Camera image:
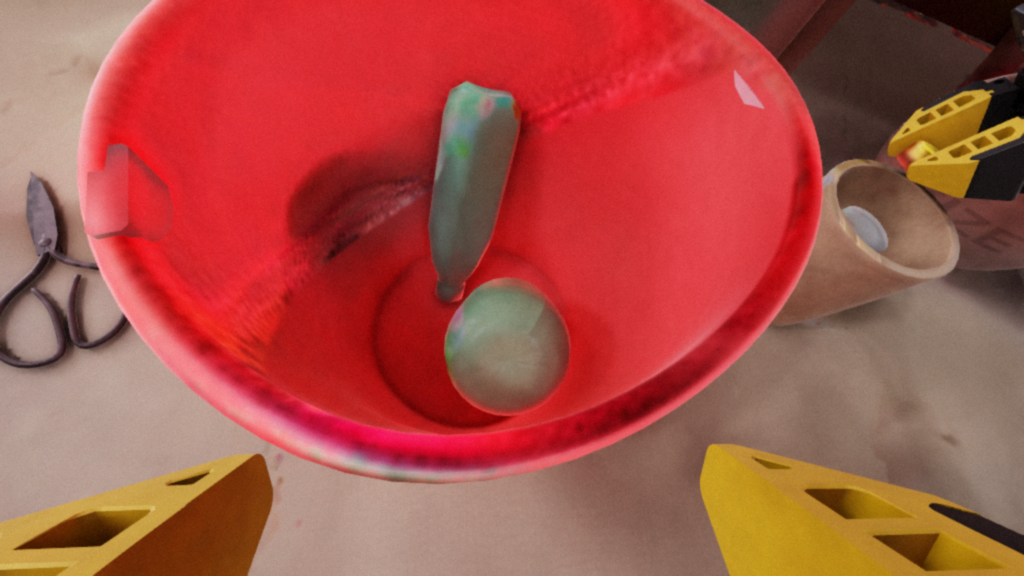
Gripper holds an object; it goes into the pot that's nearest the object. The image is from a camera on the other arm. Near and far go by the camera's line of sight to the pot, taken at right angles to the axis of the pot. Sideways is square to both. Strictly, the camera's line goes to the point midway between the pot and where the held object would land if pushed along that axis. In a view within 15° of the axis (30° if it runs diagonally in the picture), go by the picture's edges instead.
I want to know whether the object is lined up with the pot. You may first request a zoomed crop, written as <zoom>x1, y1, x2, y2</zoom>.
<zoom>690, 40, 990, 340</zoom>
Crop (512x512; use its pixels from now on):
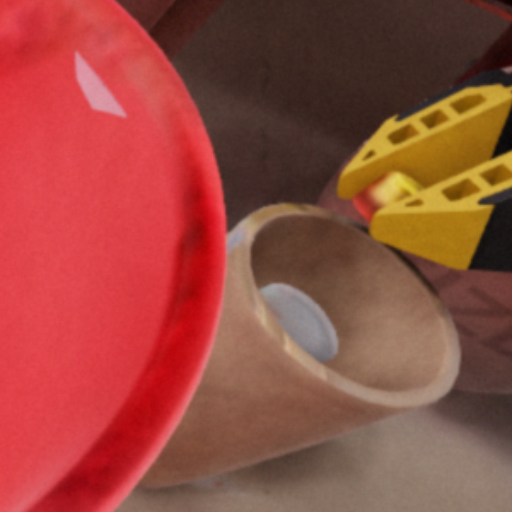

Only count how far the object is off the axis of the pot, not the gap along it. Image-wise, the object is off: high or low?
High

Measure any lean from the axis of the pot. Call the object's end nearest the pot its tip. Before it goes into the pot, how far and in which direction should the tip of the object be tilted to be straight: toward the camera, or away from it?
13° away from the camera

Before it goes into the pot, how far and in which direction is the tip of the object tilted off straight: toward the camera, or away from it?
13° toward the camera

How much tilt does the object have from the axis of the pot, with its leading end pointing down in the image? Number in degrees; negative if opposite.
2

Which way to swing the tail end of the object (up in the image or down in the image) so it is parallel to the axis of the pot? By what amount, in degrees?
2° down

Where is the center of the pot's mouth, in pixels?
(348,297)

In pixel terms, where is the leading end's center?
(377,217)

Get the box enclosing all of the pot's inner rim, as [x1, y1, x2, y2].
[250, 213, 447, 391]

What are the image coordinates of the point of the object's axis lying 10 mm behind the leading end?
(400,202)

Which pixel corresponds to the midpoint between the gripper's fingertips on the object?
(355,202)

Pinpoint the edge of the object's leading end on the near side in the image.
(368,221)

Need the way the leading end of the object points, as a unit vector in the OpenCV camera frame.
[-0.33, 0.50, 0.80]

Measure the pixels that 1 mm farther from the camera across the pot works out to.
1.2

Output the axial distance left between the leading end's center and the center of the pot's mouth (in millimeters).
28.6

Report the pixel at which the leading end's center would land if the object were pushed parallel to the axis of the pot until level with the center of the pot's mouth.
(321,252)

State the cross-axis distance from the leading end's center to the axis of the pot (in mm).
29.0
